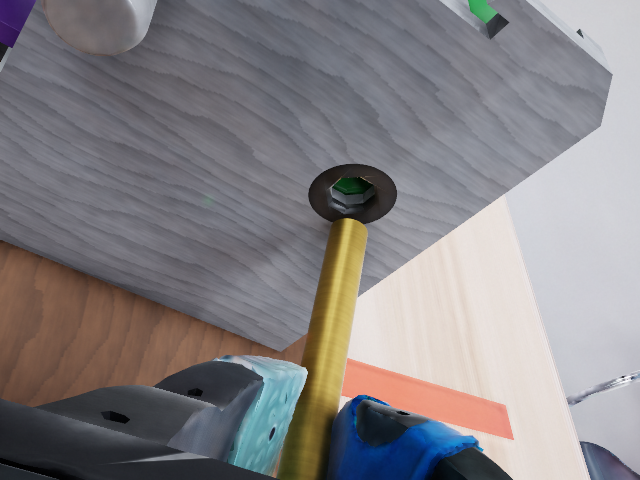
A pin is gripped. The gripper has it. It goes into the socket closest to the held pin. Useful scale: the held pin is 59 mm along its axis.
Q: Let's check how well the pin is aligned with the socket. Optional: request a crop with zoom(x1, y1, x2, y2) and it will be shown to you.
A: zoom(230, 160, 450, 380)
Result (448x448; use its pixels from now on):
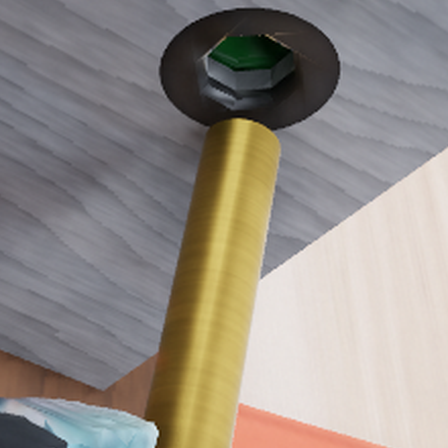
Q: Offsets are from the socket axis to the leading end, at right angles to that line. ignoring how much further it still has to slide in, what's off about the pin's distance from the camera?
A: it's too far
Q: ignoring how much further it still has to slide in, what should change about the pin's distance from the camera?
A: make it closer
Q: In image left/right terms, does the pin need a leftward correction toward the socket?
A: No
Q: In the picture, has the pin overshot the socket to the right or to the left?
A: It has overshot to the left.
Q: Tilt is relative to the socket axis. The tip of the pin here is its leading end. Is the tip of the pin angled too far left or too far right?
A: Too far right
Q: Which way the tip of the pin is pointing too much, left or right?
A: It points too much to the right.
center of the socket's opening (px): [250, 72]
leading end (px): [242, 141]
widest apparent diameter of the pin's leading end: 78 px
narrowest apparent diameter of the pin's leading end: 52 px
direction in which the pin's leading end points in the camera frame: [0.17, -0.74, 0.65]
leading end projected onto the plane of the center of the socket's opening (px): [243, 125]
